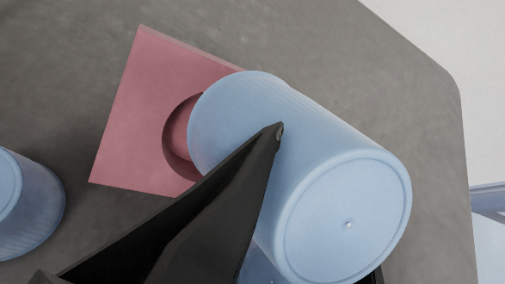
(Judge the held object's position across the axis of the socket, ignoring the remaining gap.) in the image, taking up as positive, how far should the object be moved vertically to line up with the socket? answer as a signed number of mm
-24.2 mm

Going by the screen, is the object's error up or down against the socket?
The error is up on the screen.

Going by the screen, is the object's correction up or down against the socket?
The correction is down on the screen.

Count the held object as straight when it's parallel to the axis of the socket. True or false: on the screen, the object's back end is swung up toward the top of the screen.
True

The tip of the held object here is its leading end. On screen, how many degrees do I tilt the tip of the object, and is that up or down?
6°, up

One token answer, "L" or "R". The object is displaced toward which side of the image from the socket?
R

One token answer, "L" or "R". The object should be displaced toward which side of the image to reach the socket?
L
